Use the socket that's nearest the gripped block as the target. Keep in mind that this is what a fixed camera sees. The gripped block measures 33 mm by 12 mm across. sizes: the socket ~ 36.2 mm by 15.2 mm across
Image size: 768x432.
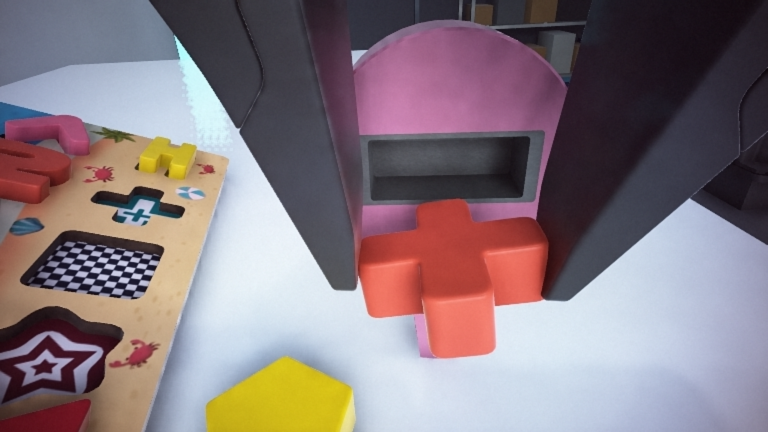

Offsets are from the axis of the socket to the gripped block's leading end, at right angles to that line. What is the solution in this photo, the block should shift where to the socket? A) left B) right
B
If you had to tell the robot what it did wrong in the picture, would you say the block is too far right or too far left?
I'd say it's too far left.
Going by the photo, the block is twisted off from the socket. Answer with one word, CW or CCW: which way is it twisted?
CCW
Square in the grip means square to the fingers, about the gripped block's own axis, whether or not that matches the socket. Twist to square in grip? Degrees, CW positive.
+12°
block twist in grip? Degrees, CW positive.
-12°
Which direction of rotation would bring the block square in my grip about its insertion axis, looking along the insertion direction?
Clockwise
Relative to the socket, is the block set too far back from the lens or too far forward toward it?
Too far back from the lens, 7.7 mm.
